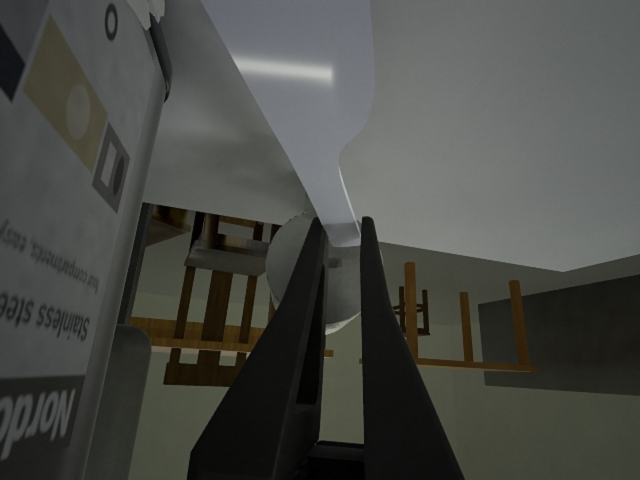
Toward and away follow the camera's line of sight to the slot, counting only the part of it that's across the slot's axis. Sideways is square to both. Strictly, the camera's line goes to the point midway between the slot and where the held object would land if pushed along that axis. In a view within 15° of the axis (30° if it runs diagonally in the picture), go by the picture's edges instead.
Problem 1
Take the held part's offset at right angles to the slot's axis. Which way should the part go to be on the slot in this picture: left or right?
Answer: left
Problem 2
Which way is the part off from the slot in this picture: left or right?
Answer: right
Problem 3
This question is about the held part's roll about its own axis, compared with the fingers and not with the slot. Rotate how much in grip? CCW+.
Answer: -5°
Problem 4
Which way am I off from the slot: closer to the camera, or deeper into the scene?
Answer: Deeper into the scene.
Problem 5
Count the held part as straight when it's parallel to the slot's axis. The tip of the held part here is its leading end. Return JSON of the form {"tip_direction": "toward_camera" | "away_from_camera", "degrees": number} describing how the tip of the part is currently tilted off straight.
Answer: {"tip_direction": "away_from_camera", "degrees": 9}
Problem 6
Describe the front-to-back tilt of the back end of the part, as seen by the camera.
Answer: Leaning toward the camera
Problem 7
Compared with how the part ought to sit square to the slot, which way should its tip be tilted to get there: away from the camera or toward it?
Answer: Toward it
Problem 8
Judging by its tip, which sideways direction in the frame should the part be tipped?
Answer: Left
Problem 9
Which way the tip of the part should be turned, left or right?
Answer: It should be turned to the left.
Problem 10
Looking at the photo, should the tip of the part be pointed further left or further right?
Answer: It should be pointed further left.
